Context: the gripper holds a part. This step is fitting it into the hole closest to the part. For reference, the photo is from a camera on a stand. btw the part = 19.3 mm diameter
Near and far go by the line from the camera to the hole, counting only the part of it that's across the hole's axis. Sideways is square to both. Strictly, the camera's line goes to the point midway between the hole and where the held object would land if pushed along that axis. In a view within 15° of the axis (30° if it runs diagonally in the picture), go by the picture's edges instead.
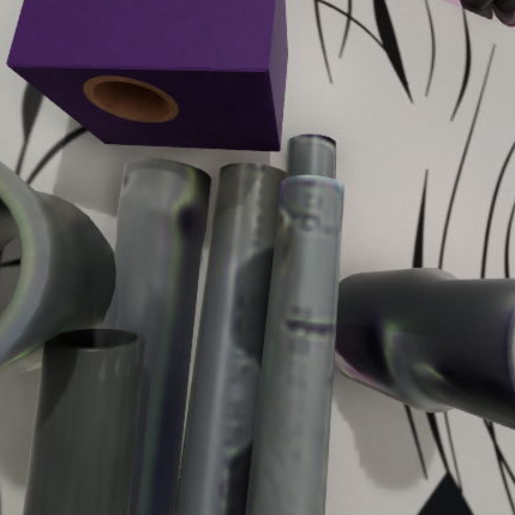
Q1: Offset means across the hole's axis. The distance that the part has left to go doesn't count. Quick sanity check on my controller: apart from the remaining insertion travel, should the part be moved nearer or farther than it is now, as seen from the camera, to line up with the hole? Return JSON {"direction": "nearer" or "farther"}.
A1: {"direction": "farther"}
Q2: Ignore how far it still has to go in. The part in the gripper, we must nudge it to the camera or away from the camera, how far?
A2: Away from the camera, 12.2 mm.
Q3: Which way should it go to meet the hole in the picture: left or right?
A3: Left
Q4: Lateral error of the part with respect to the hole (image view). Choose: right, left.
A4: Right
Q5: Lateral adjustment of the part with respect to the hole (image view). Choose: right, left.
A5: Left
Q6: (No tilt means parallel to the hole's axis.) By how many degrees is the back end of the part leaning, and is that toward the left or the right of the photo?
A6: 4°, toward the right.
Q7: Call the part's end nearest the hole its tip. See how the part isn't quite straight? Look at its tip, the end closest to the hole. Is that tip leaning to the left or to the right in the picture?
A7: Left
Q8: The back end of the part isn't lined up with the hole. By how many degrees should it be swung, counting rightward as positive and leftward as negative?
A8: -4°
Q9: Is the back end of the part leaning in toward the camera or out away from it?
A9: away
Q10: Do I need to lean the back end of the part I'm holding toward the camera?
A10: Yes.
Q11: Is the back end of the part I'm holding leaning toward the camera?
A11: No.
